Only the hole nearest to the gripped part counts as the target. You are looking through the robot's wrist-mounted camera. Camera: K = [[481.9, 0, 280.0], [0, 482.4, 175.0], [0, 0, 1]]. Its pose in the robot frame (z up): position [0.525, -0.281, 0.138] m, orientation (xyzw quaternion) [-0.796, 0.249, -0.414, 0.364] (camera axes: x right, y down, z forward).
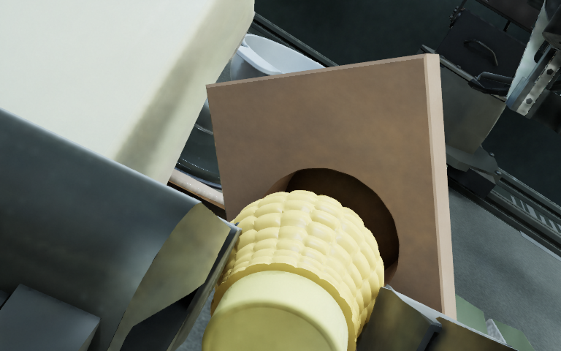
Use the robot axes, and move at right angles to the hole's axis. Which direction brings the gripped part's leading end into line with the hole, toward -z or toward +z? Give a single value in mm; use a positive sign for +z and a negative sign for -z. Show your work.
Move to the right ≈ 1.1 mm, along [0.18, -0.84, 0.52]
Move toward the bottom of the picture ≈ -0.1 mm, along [0.11, -0.50, -0.86]
z: 1.1 × 0.52 + -0.1 × -0.86 = 0.7 mm
=> 0.7

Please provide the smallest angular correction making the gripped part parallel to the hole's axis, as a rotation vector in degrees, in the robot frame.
[0, -1, -12]

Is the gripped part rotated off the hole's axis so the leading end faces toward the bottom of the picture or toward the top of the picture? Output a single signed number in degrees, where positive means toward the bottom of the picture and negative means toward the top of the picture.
-6

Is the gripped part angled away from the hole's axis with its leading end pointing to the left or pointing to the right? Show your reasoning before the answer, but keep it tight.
Leading end at (301, 261)
30 mm back along its center line: (277, 340)
If it were straight, that would be at (248, 321)
The difference has a component of 28.4 px to the right
At about 4.96 px/mm, that's 28.4 / 4.96 = 5.7 mm
Its rear end leans asin(5.7 / 30) = 11° that way, so its leading end points to the left
=> Left

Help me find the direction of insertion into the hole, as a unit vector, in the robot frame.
[0.98, 0.21, 0.00]

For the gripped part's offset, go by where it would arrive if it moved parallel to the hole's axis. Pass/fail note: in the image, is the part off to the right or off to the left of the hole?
Off to the left

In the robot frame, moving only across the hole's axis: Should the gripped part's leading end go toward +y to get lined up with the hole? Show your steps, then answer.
Move to the right ≈ 1.1 mm, along [0.18, -0.84, 0.52]
Move toward the bottom of the picture ≈ -0.1 mm, along [0.11, -0.50, -0.86]
y: 1.1 × -0.84 + -0.1 × -0.5 = -0.9 mm
=> No
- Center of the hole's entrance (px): (322, 242)
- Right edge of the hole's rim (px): (399, 253)
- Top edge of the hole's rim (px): (323, 167)
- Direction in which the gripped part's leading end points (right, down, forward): [0.19, -0.33, 0.93]
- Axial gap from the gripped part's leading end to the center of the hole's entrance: 13.7 mm
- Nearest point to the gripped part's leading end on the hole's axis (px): (305, 261)
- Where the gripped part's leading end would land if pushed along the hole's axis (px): (318, 241)
